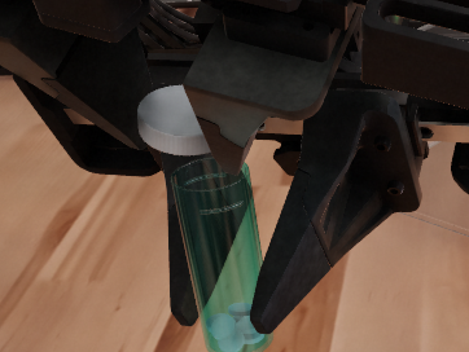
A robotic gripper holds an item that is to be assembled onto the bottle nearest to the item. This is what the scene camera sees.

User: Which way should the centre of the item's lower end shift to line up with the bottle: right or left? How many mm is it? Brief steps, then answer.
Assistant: Lower end at (186, 129), bottle at (209, 172)
Gap along the axis ≈ 14.1 mm
Pushed straight on, it lands at (194, 173)
Its miss has a component of 15.4 px left
Scale that way ≈ 3.5 px/mm
Offset = 15.4 / 3.5 = 4.4 mm
Final answer: 4.4 mm right
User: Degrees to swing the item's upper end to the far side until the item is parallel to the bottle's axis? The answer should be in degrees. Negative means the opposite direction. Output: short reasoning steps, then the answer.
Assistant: Lower end at (186, 129)
10 mm back along its center line: (185, 99)
If it were straight, that would be at (180, 95)
The difference has a component of 2.7 px to the near side
At about 1.29 px/mm, that's 2.7 / 1.29 = 2.1 mm
Its upper end leans asin(2.1 / 10) = 12° that way, so its lower end points to the far side
Final answer: 12
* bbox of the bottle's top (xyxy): [170, 156, 249, 190]
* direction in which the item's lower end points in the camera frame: [-0.13, 0.74, 0.65]
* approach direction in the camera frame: [0.05, 0.86, 0.52]
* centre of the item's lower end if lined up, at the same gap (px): (202, 128)
